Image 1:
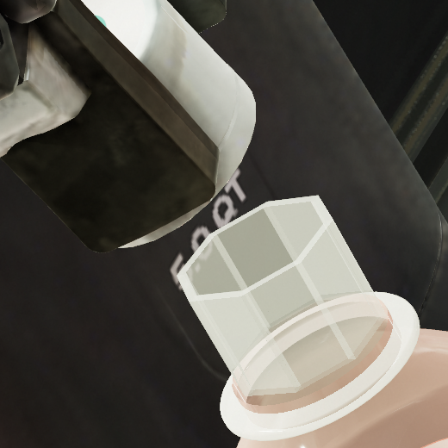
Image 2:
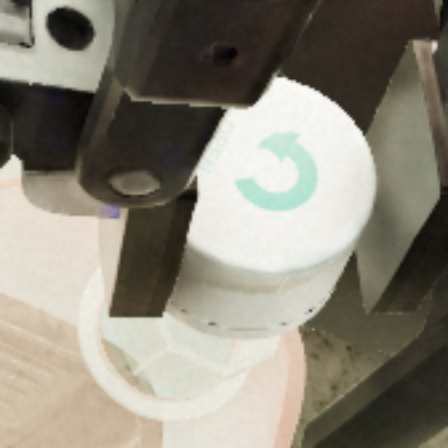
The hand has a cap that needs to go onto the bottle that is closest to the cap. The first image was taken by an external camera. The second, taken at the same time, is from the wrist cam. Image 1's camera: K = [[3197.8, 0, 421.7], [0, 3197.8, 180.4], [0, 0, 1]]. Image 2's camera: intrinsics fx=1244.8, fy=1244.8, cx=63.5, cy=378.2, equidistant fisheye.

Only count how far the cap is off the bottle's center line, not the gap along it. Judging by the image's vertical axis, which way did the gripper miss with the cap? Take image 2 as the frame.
Up
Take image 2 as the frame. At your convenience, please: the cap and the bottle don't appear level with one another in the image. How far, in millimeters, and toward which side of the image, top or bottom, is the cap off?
Toward the top, 2.3 mm
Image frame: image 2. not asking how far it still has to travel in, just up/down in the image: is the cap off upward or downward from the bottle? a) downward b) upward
b
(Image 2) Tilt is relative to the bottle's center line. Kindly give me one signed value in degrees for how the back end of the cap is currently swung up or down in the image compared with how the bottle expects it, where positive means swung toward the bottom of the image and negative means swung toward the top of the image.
-6.0°
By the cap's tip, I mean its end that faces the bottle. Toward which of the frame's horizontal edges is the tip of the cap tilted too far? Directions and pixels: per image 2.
Toward the bottom edge
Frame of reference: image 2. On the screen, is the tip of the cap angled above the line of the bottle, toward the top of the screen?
No
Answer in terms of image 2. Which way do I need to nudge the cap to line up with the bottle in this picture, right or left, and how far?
Right, 5.7 mm
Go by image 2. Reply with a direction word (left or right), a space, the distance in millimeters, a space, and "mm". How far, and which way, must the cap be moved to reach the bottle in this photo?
right 5.7 mm
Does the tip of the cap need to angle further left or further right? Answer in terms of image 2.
Further left
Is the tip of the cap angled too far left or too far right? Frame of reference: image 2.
Too far right
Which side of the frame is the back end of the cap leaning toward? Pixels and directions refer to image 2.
Left
